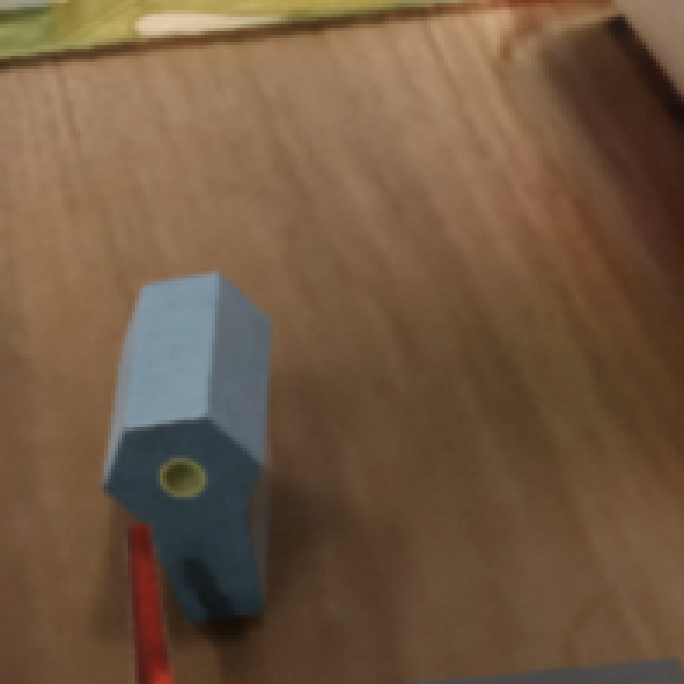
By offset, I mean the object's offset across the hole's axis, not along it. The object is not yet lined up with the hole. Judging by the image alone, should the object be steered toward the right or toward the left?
Toward the right
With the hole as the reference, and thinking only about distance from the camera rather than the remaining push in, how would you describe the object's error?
Further from the camera than the target
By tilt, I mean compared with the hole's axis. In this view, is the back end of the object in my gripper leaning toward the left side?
No
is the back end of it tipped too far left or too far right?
right
